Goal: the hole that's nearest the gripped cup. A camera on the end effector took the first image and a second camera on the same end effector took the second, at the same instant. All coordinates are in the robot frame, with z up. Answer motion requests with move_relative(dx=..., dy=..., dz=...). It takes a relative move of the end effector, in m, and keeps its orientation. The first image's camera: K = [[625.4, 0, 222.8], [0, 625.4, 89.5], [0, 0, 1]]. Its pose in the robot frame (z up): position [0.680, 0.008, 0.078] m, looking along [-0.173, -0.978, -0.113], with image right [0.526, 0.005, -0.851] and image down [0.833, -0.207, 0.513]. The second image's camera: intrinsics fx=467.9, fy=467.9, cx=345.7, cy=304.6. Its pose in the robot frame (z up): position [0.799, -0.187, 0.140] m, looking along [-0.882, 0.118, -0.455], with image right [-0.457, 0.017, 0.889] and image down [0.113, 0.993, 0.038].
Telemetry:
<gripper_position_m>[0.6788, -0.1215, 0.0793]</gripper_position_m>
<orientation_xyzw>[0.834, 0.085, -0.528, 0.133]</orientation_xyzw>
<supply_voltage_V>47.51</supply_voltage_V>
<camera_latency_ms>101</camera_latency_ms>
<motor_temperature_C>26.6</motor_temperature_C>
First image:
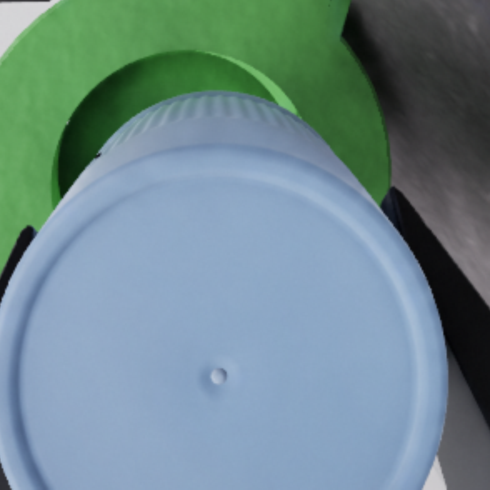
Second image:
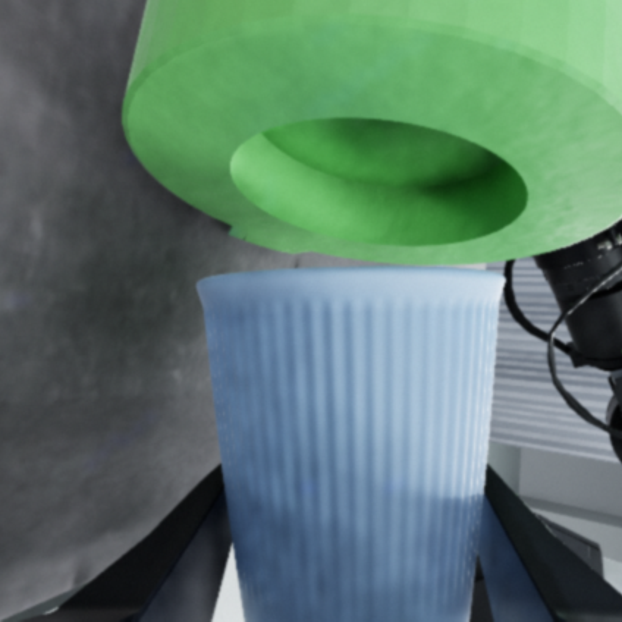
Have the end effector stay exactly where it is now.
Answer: move_relative(dx=0.0000, dy=0.0000, dz=0.0000)
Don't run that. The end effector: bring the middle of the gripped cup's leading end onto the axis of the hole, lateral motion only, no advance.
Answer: move_relative(dx=-0.0093, dy=0.0031, dz=-0.0001)
